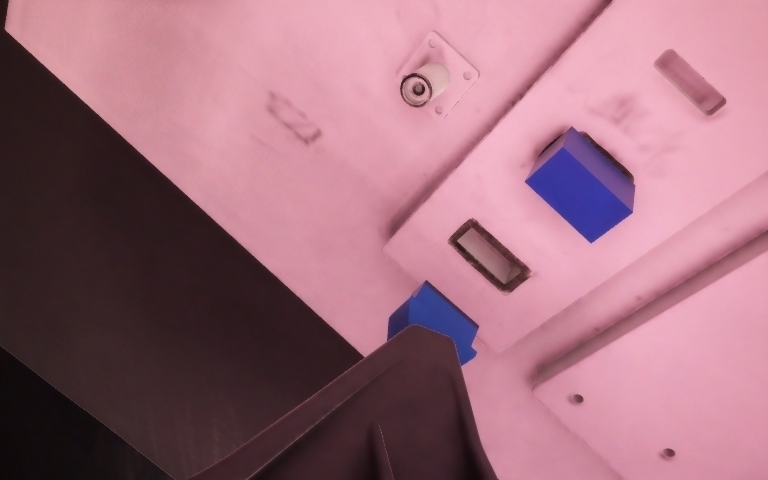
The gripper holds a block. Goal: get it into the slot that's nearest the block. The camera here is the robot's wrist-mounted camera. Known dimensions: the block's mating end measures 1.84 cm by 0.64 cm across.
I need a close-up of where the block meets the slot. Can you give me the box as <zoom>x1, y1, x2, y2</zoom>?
<zoom>380, 160, 580, 360</zoom>
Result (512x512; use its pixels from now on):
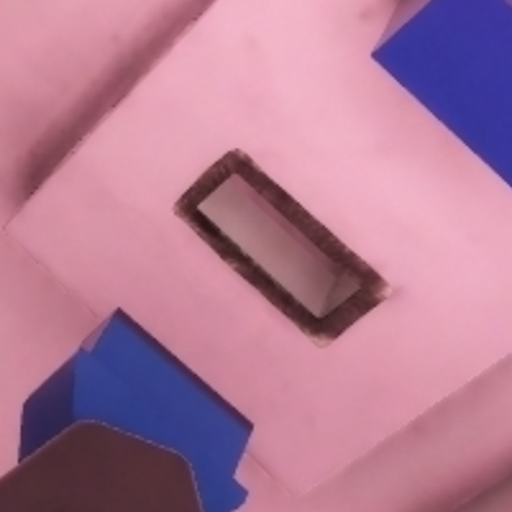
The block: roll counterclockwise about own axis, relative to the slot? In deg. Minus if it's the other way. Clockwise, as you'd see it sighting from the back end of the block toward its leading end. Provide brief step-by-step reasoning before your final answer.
Across its leading end, its midline runs from x=100, y=323 to x=235, y=440
Matched to the slot, that would run from x=101, y=323 to x=234, y=441
So it's rolled about 1° counterclockwise
Answer: 1
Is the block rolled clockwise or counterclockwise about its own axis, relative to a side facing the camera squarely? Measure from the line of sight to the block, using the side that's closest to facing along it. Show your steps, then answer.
Across its leading end, its midline runs from x=100, y=323 to x=235, y=440
Square to the camera, that would run from x=88, y=340 to x=249, y=424
So it's rolled about 17° clockwise
Answer: clockwise
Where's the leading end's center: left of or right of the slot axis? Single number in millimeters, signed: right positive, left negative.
-3.5
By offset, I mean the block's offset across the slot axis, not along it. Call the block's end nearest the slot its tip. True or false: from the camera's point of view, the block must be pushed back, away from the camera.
False
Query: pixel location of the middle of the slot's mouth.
x=277, y=248
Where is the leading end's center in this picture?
x=167, y=382
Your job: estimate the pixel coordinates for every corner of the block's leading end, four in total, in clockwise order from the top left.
x=82, y=340, x=118, y=306, x=255, y=425, x=215, y=456
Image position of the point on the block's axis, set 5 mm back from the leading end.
x=153, y=410
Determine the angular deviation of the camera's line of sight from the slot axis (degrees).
33 degrees
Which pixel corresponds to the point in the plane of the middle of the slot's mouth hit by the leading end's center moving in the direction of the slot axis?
x=227, y=276
